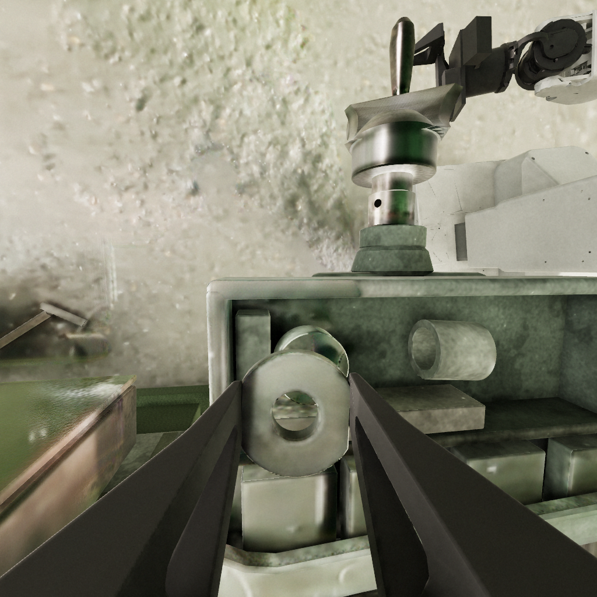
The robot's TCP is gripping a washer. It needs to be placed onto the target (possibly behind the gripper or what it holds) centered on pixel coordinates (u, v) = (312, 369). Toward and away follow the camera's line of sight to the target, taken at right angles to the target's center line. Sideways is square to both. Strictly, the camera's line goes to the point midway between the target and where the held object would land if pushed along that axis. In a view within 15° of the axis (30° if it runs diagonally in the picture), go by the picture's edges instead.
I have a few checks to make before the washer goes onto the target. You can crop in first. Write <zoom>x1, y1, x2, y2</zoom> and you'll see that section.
<zoom>190, 300, 390, 500</zoom>
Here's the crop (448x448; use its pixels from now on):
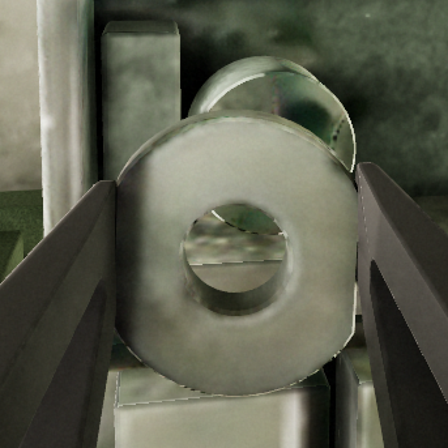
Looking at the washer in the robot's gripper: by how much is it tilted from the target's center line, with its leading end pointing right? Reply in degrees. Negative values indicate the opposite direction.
6
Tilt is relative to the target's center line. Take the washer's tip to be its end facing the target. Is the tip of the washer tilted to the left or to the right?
The tip is tilted to the right.
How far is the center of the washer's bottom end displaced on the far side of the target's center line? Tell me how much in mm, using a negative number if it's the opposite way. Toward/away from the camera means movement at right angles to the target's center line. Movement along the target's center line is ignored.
-5.7
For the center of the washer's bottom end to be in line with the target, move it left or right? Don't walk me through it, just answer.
Right
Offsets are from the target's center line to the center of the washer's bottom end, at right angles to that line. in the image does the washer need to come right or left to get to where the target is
right
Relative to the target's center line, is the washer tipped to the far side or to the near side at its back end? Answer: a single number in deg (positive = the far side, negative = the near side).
-6
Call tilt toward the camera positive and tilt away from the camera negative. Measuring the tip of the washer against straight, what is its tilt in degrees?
-6°
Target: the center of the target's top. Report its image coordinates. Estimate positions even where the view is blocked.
(274, 155)
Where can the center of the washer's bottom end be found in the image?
(235, 241)
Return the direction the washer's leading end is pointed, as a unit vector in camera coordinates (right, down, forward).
[-0.01, -0.05, 1.00]
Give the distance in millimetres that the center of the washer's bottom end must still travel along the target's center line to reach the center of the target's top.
41.7 mm
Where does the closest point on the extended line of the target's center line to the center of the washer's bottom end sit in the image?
(319, 237)
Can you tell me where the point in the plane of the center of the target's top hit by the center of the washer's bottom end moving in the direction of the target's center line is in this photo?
(212, 157)
